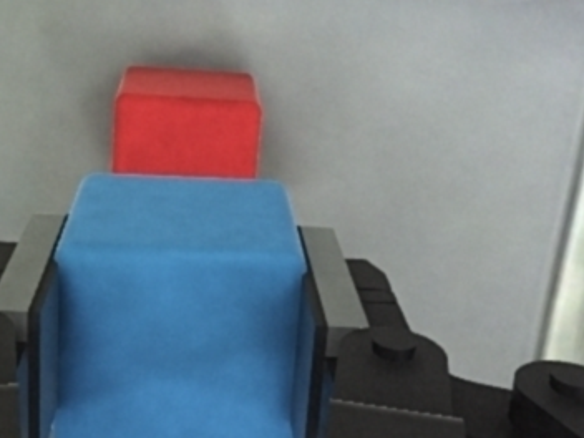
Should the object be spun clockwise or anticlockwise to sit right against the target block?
clockwise

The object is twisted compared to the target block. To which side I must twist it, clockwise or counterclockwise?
Clockwise

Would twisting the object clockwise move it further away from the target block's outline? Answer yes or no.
No

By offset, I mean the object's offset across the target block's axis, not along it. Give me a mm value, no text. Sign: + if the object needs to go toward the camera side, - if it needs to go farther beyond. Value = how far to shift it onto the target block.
-7.3

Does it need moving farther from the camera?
Yes.
